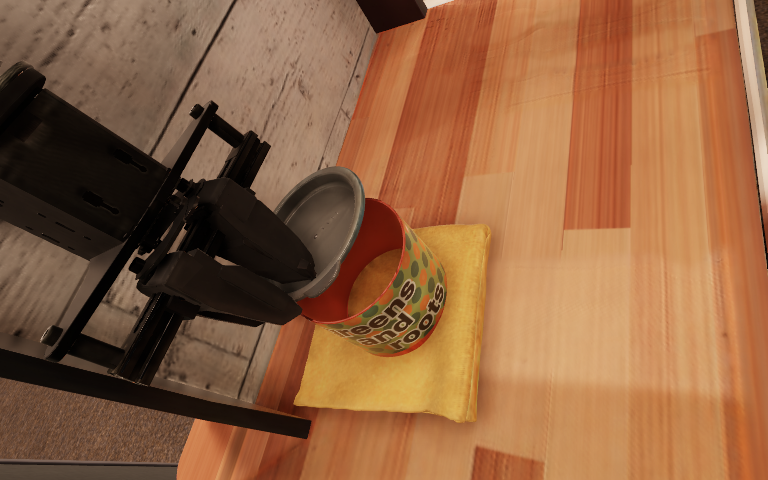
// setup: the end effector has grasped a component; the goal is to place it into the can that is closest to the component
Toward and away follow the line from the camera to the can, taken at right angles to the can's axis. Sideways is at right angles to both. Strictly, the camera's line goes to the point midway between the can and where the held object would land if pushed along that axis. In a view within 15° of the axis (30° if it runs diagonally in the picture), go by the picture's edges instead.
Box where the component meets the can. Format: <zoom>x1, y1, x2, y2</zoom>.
<zoom>180, 160, 430, 410</zoom>
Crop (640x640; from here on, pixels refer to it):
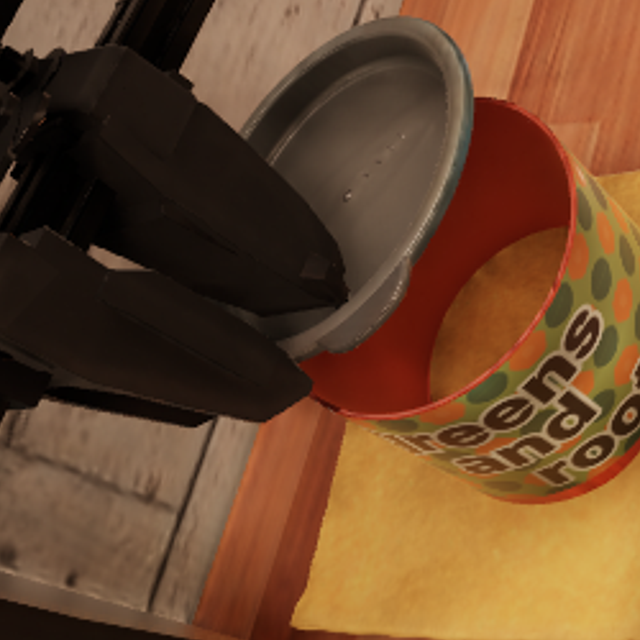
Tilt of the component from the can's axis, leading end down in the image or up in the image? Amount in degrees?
4.7° up
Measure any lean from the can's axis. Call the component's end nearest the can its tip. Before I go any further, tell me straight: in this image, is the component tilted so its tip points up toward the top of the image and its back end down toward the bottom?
Yes
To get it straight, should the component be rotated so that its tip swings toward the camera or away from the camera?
Away from the camera
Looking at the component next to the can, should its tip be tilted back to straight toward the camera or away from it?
Its tip should be tilted back away from the camera.
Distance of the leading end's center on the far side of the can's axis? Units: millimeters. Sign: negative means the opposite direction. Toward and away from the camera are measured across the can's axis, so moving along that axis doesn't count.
6.5
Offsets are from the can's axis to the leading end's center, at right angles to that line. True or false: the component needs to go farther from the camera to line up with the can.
False
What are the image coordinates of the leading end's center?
(343, 199)
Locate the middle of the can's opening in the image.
(415, 247)
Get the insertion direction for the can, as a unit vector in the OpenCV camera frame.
[0.48, 0.47, 0.75]
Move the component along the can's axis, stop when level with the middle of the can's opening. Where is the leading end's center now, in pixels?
(391, 236)
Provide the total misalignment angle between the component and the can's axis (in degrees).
9.4
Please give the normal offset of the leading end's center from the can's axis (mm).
6.6
